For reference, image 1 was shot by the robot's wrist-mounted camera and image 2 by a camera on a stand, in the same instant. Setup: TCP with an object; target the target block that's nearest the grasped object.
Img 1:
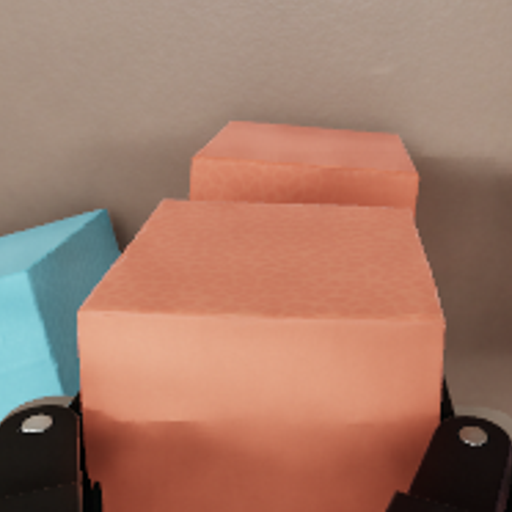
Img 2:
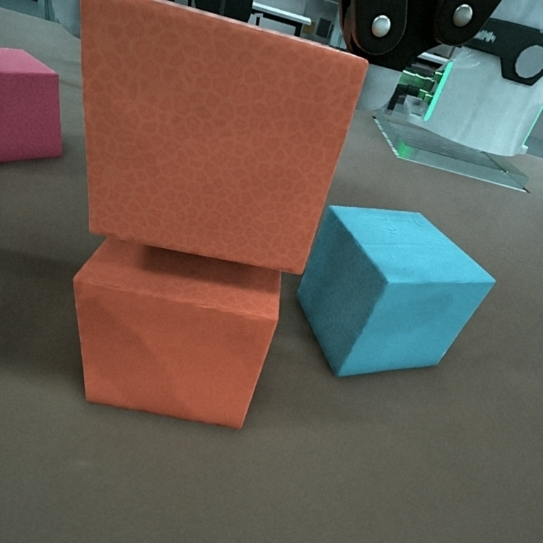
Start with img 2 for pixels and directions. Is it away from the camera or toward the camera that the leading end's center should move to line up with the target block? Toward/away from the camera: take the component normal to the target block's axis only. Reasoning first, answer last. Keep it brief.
Img 2: leading end at (209, 213), target block at (201, 242)
Img 1: leading end at (286, 313), target block at (293, 280)
Let g be the gap along the axis, d the offset away from img 2's camera, and s the offset to the right in img 2
s ≈ 1.2 mm
In img 2 it looks 10.4 mm out along the axis: 0.83 g + 0.55 d = 10.4
In img 1 it looks 8.1 mm out along the axis: 0.38 g + 0.9 d + 0.21 s = 8.1
Solving: g = 9.4 mm, d = 4.8 mm
So: toward

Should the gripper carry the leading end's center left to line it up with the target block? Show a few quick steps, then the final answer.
Leading end at (209, 213), target block at (201, 242)
Gap along the axis ≈ 9.3 mm
Pushed straight on, it lands at (206, 235)
Its miss has a component of 3.5 px right
Scale that way ≈ 2.82 px/mm
Offset = 3.5 / 2.82 = 1.2 mm
So: yes

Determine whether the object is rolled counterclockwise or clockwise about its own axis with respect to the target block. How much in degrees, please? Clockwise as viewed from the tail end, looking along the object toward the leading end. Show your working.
Across its leading end, its midline runs from (119, 195) to (294, 230)
Matched to the target block, that would run from (121, 192) to (294, 233)
So it's rolled about 5° counterclockwise
So: counterclockwise, 5 deg

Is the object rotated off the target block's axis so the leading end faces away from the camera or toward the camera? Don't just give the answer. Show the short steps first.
If it were straight, the object would be seen about 61° from end-on
It's seen about 64° from end-on
Its tail end leans 64 - 61 = 3° away from the camera, so its leading end points toward the camera
So: toward
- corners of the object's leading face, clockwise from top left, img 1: (162, 198), (412, 202), (404, 423), (167, 419)
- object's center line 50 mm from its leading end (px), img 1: (262, 448)
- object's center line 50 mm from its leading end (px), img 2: (235, 55)
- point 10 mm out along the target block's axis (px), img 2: (205, 218)
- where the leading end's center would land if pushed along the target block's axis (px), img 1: (289, 298)
